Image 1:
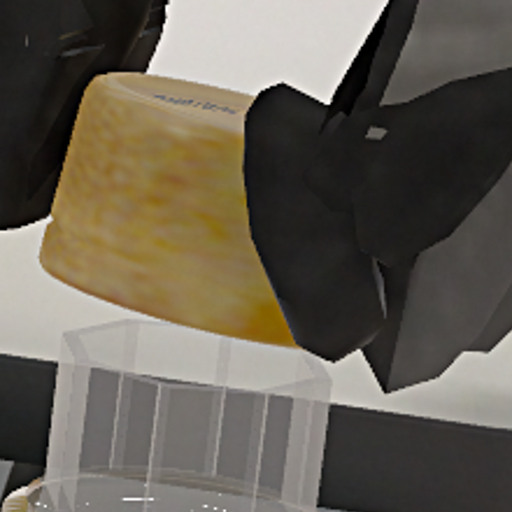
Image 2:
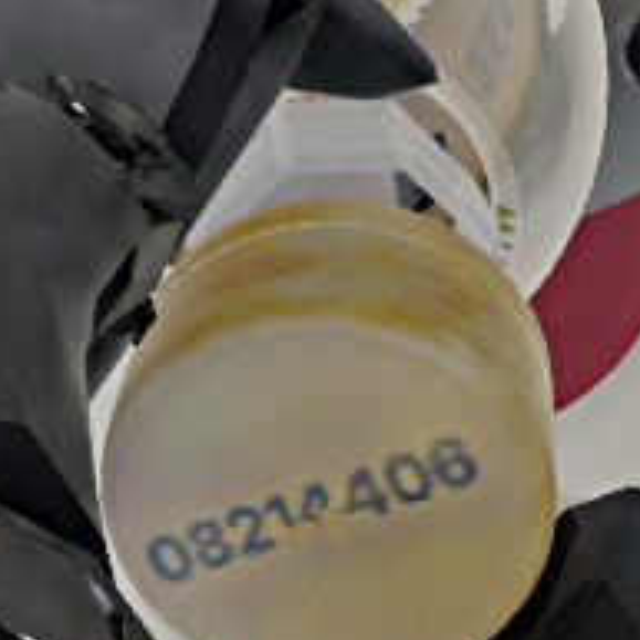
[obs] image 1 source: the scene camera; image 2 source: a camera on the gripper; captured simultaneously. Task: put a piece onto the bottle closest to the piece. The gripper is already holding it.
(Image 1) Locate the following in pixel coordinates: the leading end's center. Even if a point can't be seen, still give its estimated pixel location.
(200, 304)
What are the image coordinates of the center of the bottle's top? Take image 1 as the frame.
(195, 355)
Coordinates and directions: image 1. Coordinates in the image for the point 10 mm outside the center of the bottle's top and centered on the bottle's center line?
(210, 242)
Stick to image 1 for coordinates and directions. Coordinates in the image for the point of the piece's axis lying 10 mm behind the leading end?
(229, 192)
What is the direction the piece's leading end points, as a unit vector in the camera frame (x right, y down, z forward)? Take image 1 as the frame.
[-0.25, 0.96, 0.13]
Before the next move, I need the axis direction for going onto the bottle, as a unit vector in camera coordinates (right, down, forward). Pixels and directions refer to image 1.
[-0.13, 0.96, 0.23]
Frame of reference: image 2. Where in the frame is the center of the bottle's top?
(345, 302)
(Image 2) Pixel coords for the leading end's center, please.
(337, 386)
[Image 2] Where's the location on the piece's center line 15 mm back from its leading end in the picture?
(323, 499)
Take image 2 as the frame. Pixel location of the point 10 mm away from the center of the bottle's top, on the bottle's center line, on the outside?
(357, 358)
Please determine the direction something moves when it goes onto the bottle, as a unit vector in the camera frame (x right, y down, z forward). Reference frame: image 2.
[0.04, -0.37, 0.93]
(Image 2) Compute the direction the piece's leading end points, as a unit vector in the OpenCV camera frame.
[0.17, -0.44, 0.88]
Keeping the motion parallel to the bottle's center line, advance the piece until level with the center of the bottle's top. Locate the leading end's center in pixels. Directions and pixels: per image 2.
(334, 368)
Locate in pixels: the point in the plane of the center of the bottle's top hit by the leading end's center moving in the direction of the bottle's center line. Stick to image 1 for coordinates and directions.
(195, 339)
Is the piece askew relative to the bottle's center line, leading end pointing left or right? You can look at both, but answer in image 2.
right
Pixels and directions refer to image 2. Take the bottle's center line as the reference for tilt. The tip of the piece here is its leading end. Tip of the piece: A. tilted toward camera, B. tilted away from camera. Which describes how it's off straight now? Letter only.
A
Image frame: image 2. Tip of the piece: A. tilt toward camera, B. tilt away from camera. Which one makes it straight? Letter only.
B
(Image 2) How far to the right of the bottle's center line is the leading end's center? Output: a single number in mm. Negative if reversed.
-2
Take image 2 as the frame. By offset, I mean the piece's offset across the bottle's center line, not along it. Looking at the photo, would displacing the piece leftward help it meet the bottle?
No
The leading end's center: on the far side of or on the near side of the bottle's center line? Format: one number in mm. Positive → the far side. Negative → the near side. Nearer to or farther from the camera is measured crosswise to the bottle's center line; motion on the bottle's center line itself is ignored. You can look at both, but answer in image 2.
5
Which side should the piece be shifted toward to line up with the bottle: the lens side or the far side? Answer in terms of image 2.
the lens side
